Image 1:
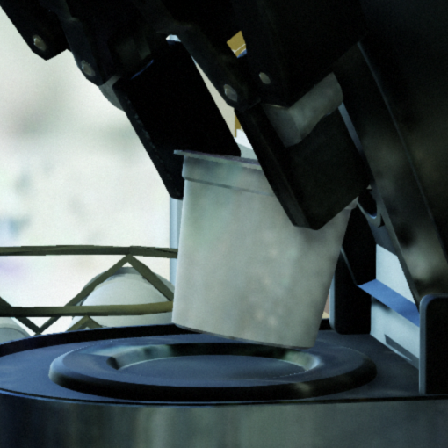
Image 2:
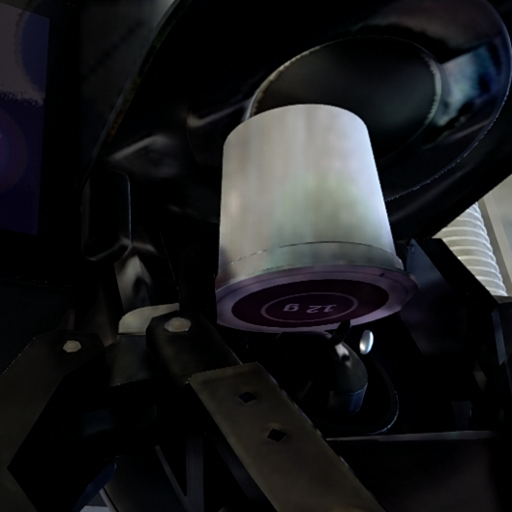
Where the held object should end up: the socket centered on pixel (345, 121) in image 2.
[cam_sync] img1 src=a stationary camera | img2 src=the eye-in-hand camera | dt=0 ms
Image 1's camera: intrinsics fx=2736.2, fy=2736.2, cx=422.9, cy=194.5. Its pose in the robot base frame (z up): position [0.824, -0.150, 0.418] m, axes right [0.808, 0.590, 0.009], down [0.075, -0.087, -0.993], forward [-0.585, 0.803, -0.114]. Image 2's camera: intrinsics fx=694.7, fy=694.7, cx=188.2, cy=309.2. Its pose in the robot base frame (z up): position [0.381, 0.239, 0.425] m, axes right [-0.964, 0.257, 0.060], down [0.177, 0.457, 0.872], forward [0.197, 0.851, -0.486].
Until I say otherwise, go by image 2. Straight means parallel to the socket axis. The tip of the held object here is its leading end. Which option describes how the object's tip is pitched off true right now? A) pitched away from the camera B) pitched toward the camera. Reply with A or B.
B

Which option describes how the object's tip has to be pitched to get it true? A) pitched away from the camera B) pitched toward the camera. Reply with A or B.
A

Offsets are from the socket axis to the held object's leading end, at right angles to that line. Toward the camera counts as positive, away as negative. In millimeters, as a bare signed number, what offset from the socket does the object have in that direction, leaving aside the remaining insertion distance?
6.0

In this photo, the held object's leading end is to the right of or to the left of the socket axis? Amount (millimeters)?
Left, 13.9 mm

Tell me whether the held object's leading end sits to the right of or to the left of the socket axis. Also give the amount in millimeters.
Left, 13.9 mm
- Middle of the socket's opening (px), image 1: (214, 359)
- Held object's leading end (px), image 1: (242, 336)
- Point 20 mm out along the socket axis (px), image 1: (214, 283)
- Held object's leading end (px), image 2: (294, 143)
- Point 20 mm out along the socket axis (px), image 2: (358, 179)
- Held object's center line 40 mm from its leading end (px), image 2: (307, 288)
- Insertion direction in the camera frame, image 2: [-0.06, -0.87, 0.49]
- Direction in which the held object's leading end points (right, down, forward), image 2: [-0.04, -0.95, 0.30]
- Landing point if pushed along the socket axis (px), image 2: (290, 119)
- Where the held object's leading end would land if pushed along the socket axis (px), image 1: (242, 368)
